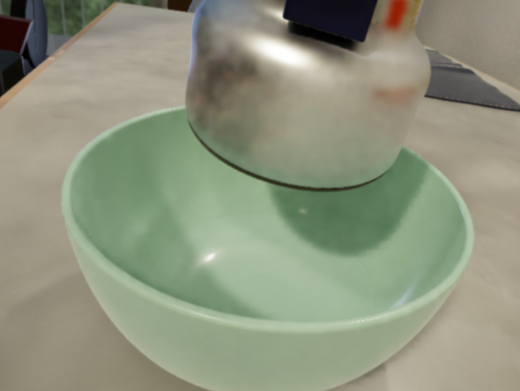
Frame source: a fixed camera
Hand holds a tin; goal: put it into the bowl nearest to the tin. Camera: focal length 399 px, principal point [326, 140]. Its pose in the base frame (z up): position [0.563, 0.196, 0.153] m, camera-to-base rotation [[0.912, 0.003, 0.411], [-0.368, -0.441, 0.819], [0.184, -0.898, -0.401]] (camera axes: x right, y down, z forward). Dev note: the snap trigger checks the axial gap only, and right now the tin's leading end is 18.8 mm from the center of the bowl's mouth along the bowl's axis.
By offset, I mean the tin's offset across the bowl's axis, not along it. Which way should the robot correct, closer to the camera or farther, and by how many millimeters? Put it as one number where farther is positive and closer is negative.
-1.7 mm
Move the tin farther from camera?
No
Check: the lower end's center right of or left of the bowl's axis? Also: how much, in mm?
Right, 1.0 mm
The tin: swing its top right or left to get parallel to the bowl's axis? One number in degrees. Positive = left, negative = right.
4.6
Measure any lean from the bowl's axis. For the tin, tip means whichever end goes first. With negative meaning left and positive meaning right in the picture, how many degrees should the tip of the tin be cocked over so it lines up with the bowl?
4.6°
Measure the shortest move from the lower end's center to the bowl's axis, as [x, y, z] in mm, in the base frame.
[-1.5, -1.2, 0.0]
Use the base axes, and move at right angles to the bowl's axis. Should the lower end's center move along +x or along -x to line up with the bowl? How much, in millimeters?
-x, 1.5 mm
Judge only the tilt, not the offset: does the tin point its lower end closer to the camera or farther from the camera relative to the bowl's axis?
Farther
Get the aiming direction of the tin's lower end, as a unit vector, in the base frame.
[-0.04, 0.13, -0.99]
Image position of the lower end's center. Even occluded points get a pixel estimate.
[294, 126]
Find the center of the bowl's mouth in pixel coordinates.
[284, 170]
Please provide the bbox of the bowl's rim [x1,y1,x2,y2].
[70, 103, 466, 318]
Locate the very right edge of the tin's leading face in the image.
[391, 149]
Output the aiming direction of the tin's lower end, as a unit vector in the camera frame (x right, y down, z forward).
[-0.26, 0.83, 0.49]
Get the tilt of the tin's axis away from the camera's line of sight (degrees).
61.6°
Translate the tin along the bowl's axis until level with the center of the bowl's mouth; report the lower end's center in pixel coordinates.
[287, 168]
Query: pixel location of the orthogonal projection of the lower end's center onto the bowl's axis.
[291, 127]
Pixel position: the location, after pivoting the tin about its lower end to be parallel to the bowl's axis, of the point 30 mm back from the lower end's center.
[307, 49]
